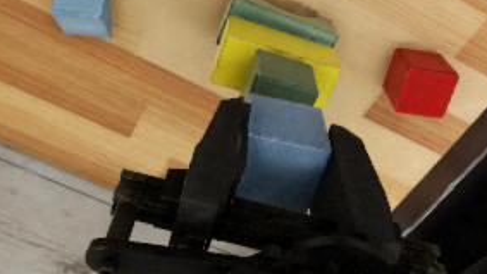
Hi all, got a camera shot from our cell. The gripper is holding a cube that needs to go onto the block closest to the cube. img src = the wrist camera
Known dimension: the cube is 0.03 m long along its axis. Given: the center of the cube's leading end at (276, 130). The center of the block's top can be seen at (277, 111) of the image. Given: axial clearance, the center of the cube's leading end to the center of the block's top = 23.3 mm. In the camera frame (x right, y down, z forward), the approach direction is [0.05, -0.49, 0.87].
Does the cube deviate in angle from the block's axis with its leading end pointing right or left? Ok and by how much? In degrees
0°
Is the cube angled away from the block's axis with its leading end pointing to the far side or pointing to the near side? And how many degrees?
Far side, 1°
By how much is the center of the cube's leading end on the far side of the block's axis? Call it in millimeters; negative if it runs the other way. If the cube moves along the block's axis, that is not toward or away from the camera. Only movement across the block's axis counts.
-4
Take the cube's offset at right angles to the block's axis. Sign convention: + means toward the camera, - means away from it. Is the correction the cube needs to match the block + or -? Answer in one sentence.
The correction is -.
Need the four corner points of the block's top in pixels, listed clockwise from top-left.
(256, 72), (320, 92), (296, 146), (235, 128)
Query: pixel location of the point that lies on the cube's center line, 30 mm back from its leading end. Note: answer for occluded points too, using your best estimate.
(278, 175)
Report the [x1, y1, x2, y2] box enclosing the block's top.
[235, 72, 320, 146]
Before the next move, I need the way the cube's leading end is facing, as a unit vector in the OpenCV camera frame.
[0.06, -0.48, 0.88]
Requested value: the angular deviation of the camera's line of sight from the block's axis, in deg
29°
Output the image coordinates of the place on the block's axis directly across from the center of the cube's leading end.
(279, 139)
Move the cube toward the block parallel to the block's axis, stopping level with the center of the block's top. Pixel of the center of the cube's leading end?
(274, 103)
